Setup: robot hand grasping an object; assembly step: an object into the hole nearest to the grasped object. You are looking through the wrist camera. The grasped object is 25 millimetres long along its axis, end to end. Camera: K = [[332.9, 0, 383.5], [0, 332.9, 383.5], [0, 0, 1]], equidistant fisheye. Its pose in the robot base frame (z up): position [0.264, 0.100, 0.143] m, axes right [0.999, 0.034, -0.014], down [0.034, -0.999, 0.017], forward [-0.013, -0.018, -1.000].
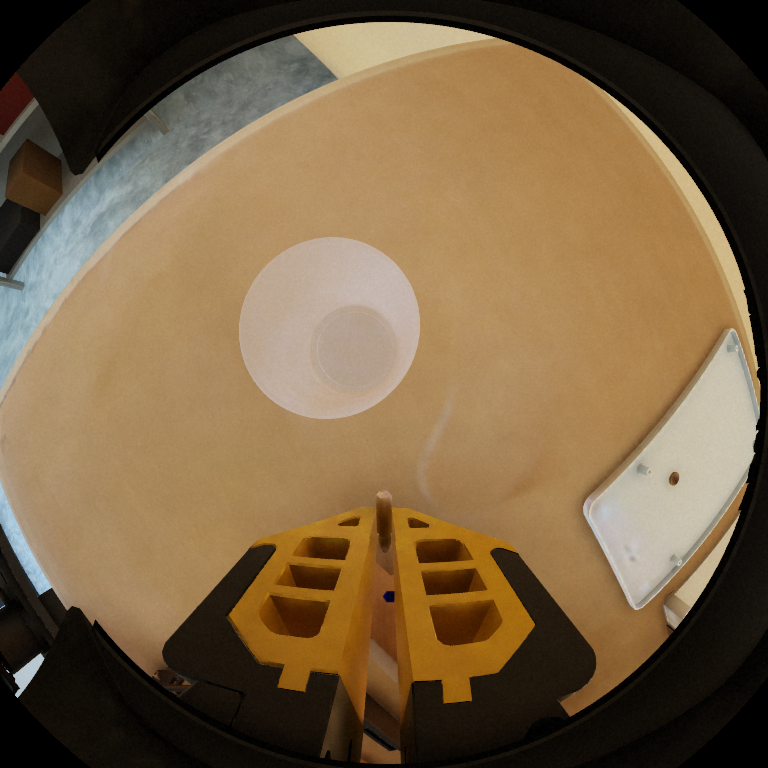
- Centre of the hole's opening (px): (390, 596)
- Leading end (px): (385, 551)
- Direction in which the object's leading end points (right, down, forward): [0.02, 0.92, 0.40]
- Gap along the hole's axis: 24.0 mm
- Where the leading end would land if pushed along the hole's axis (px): (385, 589)
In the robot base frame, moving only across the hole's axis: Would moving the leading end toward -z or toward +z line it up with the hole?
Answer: +z
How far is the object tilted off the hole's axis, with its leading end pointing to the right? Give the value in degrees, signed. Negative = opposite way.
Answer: 1
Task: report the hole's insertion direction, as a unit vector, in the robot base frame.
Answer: [0.03, -0.93, -0.37]
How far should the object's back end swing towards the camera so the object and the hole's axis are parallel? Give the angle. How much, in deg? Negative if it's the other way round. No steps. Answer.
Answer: -1
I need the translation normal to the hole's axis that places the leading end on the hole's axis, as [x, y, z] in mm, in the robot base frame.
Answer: [2.1, -1.0, 2.8]
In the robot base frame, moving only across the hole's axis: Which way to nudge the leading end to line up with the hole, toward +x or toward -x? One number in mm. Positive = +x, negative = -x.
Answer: 2.1
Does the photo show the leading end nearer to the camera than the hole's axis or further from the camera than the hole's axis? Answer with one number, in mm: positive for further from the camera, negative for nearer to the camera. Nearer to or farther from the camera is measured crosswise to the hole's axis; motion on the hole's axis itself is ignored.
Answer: 3.0
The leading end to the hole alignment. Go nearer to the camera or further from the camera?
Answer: Nearer
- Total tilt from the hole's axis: 2°
